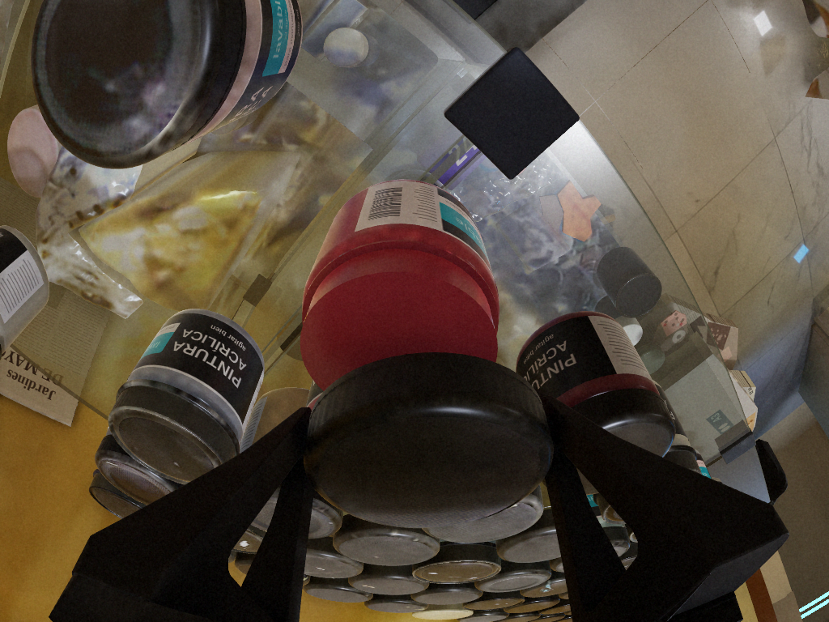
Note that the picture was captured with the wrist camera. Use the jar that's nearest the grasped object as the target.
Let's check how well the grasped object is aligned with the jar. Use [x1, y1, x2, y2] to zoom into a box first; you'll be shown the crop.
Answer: [130, 142, 610, 622]
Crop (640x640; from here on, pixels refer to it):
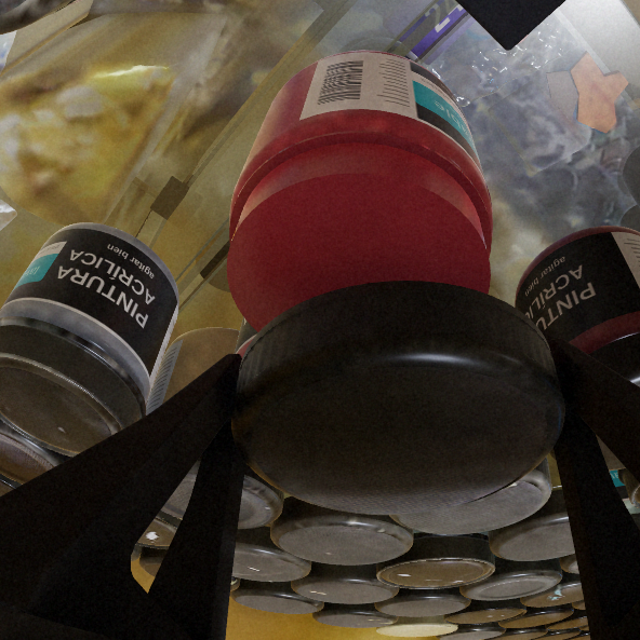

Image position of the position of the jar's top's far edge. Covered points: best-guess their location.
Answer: [359, 370]

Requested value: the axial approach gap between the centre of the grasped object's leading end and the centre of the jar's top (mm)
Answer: 21 mm

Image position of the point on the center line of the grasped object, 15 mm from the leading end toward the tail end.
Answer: [400, 455]

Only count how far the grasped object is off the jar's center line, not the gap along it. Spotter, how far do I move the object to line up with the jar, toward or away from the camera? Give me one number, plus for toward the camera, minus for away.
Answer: +13 mm

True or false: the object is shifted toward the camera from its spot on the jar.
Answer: False

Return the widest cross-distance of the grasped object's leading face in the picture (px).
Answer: 313 px

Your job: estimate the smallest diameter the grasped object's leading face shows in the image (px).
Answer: 188 px

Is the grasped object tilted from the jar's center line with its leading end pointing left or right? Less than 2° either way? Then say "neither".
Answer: neither

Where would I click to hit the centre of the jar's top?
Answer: [357, 287]

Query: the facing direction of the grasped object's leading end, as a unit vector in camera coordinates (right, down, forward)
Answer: [-0.02, -0.59, 0.81]

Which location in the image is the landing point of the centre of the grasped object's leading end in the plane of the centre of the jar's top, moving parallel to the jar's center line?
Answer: [395, 327]
